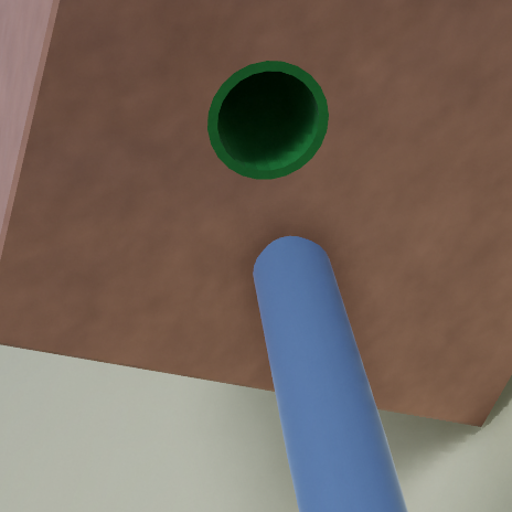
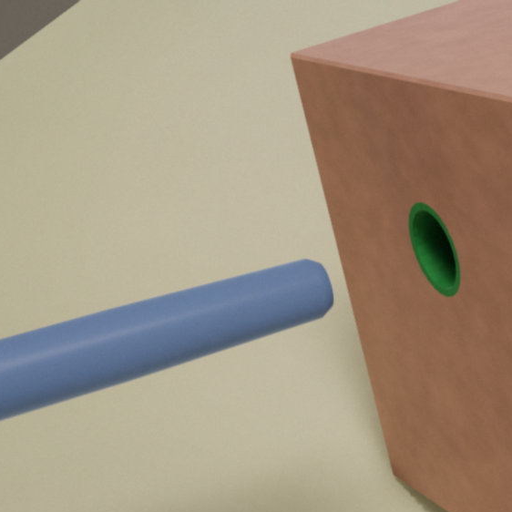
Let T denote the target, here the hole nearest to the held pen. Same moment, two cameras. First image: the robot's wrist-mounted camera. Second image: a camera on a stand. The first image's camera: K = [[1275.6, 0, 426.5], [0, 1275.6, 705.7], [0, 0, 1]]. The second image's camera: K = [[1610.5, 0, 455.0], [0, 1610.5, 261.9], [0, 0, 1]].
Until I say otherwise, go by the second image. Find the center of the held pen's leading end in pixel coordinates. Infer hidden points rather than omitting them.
(324, 285)
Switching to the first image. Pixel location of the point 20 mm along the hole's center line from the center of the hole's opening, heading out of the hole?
(306, 210)
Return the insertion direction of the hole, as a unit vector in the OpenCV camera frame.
[-0.30, -0.78, 0.55]
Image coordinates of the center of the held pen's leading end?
(289, 261)
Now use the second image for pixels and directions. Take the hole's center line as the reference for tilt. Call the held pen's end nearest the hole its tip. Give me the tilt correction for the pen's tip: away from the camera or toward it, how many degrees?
Away from the camera, 3.0°
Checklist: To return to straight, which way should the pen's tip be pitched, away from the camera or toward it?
The tip should be pitched 3.0° away from the camera.
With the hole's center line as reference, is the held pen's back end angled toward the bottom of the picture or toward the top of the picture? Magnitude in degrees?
Up, 4.3°
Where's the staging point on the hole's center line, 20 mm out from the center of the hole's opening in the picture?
(323, 292)
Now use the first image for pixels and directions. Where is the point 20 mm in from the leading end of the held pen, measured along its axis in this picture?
(316, 368)
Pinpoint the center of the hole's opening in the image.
(268, 122)
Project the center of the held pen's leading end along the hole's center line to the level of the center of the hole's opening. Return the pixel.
(261, 191)
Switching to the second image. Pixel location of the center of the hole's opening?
(434, 249)
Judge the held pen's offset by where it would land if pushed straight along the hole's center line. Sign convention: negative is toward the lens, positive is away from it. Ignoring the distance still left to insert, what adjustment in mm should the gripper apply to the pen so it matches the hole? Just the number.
-9.6
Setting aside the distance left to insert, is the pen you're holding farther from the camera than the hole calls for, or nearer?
Farther
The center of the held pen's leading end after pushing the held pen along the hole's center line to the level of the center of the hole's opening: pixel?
(410, 252)
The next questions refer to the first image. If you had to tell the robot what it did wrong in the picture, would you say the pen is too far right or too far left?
I'd say it's too far left.
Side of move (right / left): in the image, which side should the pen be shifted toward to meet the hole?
Right
